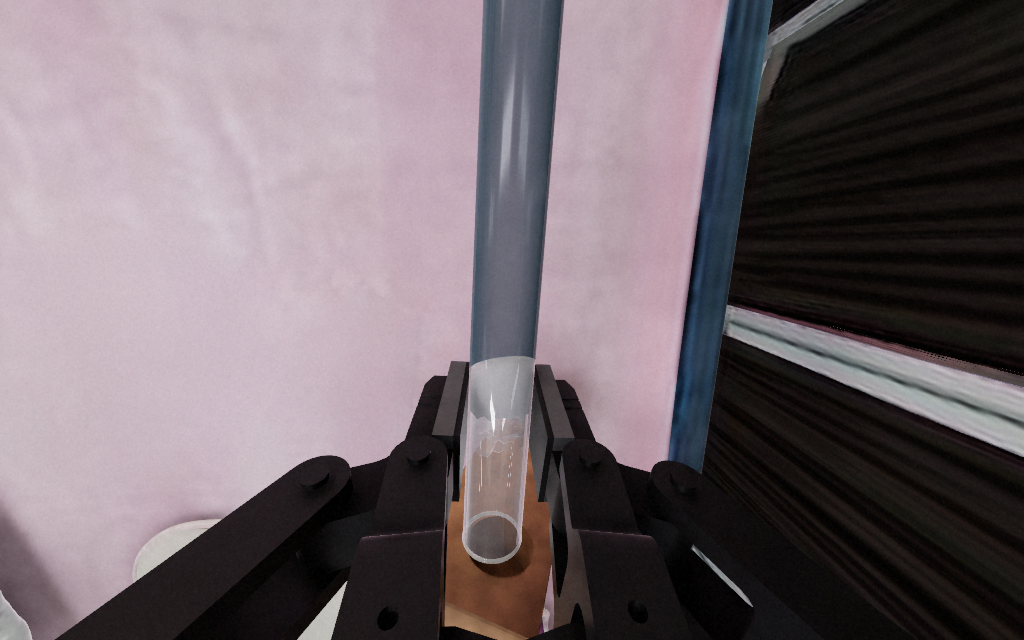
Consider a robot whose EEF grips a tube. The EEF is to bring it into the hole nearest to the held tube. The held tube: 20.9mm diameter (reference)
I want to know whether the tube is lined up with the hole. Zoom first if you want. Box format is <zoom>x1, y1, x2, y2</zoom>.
<zoom>280, 300, 600, 620</zoom>
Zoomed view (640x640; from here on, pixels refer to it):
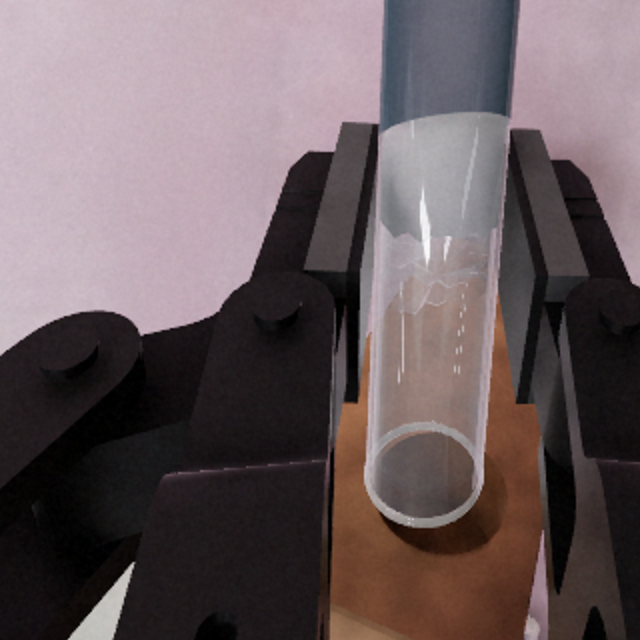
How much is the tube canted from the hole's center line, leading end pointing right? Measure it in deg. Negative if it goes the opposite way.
5.2
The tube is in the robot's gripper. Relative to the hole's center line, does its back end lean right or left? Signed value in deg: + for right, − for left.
-5.2
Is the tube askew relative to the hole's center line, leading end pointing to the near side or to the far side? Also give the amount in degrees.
Near side, 0.2°
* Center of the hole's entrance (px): (441, 487)
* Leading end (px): (424, 474)
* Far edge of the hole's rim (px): (449, 434)
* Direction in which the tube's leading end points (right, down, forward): [-0.06, 0.98, 0.20]
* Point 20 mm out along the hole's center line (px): (458, 391)
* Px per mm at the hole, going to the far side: 5.0
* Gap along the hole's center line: 2 mm
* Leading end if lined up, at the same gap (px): (442, 478)
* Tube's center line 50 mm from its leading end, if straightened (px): (467, 215)
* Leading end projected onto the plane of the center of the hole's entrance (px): (422, 484)
